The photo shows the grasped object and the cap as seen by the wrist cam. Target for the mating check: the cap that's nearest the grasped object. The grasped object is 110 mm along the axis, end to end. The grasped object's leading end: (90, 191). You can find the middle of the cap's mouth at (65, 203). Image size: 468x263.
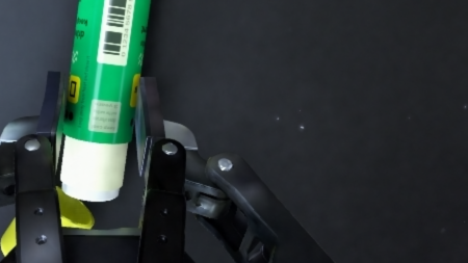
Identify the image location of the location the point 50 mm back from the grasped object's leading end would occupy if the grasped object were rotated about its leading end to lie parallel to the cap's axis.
(155, 97)
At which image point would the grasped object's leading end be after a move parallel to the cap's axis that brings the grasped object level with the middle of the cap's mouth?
(74, 213)
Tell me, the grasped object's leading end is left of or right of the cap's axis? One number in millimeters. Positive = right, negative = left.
5.8
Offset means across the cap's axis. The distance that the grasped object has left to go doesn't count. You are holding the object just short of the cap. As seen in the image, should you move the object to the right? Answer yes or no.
No
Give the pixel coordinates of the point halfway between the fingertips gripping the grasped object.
(101, 93)
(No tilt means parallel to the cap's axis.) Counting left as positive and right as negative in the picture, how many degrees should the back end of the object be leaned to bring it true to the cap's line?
-26.6°
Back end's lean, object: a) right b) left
b
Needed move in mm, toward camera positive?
-3.7 mm
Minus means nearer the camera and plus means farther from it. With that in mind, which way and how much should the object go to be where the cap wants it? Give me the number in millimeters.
+3.7 mm
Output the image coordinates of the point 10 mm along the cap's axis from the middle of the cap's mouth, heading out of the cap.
(78, 185)
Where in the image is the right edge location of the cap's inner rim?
(91, 221)
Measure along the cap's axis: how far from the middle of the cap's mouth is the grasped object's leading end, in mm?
11.9 mm
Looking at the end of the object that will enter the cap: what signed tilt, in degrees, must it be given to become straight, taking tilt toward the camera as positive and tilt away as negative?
3.4°
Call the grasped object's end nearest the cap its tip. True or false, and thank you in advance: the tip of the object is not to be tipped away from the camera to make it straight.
True
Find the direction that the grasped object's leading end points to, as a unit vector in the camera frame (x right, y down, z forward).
[-0.14, 0.99, 0.07]
